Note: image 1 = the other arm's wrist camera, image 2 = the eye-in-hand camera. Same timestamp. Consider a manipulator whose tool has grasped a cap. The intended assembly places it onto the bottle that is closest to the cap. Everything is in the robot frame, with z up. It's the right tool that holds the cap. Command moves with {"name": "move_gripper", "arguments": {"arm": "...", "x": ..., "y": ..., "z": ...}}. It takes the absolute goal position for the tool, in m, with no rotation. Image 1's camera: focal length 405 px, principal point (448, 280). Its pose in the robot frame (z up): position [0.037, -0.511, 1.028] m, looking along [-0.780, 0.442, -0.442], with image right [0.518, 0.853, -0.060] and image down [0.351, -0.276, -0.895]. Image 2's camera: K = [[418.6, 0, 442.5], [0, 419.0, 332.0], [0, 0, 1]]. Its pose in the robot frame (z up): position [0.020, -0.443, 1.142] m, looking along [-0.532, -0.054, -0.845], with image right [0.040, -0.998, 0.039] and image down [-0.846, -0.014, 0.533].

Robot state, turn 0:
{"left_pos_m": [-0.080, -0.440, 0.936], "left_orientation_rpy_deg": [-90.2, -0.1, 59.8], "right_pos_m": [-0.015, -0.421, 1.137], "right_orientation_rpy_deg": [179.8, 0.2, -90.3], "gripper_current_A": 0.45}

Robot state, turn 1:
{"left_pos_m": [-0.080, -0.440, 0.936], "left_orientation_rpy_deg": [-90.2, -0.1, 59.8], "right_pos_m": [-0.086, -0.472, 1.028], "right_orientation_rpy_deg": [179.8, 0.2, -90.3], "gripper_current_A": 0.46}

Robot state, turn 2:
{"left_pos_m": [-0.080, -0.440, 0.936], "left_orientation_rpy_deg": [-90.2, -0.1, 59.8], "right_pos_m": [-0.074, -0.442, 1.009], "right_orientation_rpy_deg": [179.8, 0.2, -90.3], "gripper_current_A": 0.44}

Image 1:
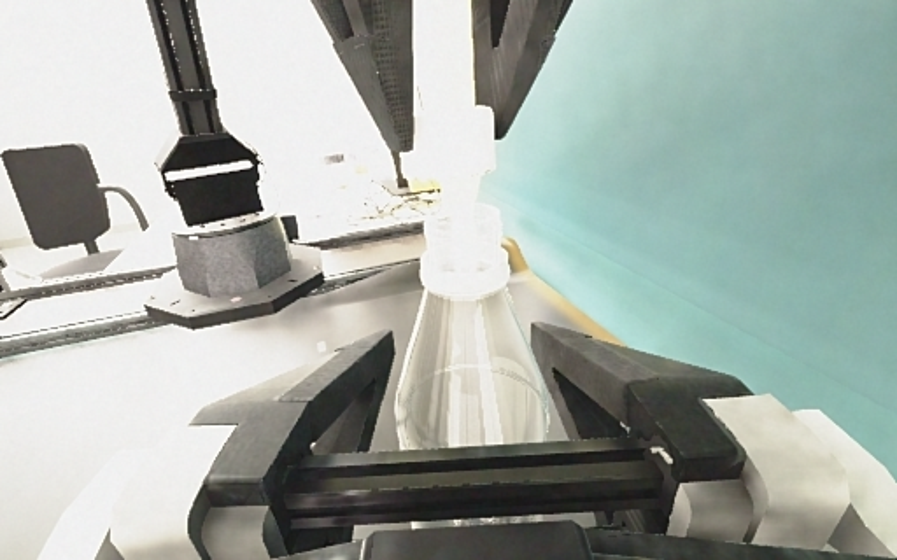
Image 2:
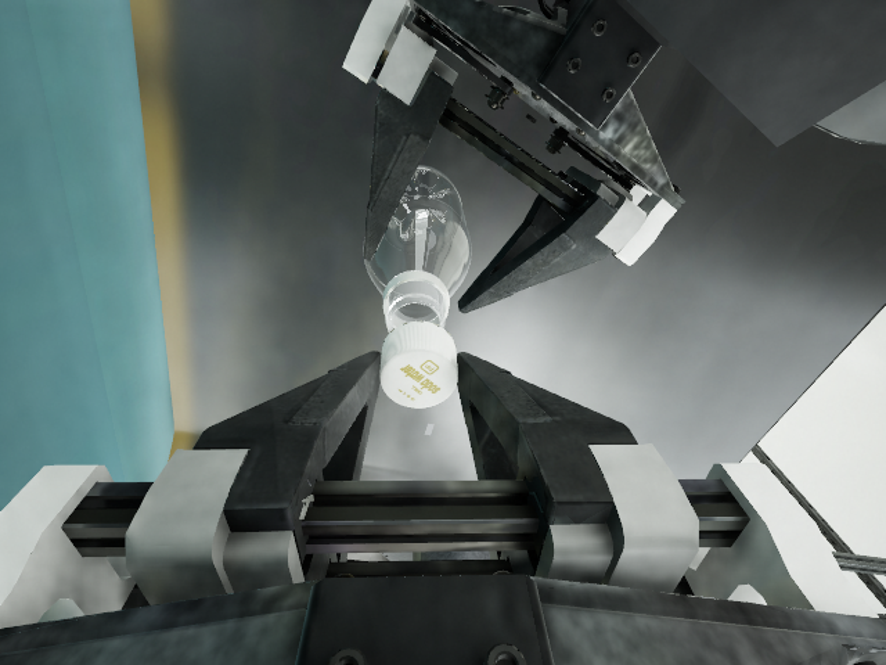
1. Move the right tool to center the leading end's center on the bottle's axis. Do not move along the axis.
{"name": "move_gripper", "arguments": {"arm": "right", "x": -0.070, "y": -0.440, "z": 1.009}}
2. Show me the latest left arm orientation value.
[-90.2, -0.1, 59.8]
